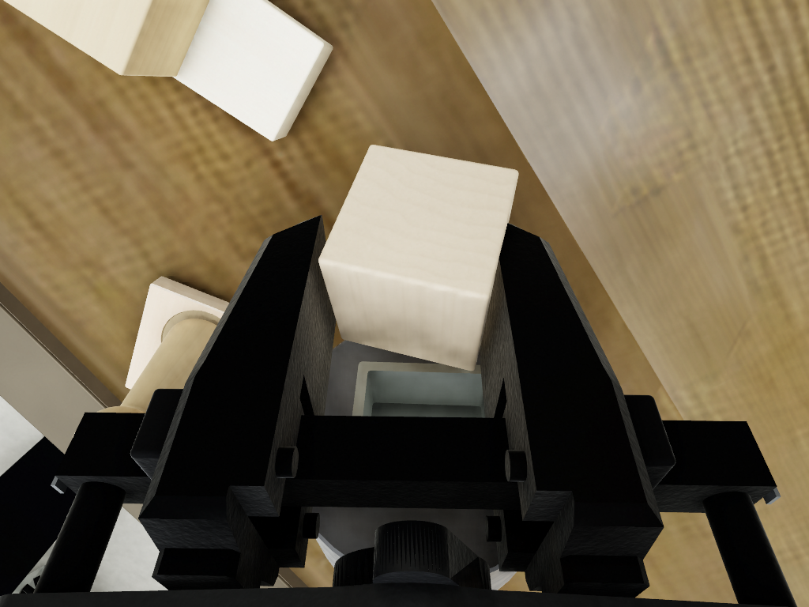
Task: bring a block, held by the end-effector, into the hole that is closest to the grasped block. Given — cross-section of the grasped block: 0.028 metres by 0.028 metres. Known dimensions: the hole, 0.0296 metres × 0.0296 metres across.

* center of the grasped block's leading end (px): x=423, y=299
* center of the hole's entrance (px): x=425, y=427
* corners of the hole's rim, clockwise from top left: x=367, y=370, x=487, y=373, x=494, y=494, x=354, y=489
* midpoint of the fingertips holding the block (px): x=413, y=270
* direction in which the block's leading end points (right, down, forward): [0.04, 0.52, 0.86]
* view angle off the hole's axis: 25 deg
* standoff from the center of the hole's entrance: 25.2 mm
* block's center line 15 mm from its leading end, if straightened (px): x=424, y=249
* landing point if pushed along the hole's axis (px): x=423, y=362

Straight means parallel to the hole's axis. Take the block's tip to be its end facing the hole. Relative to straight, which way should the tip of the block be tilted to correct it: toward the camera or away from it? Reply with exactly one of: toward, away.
toward

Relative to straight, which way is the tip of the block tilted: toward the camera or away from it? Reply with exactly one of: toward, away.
away

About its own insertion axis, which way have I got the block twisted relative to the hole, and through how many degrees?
Clockwise, through 13 degrees.

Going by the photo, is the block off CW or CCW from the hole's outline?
It's off 13° CW.

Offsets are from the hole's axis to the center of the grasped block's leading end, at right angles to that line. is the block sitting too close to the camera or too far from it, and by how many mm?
too far from the camera, 17.7 mm

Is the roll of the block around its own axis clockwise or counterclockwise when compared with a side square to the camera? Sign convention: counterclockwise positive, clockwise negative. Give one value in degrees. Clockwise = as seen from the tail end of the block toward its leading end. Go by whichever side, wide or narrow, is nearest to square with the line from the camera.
-15

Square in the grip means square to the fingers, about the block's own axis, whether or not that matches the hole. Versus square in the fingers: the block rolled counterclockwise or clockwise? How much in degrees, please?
15 deg clockwise
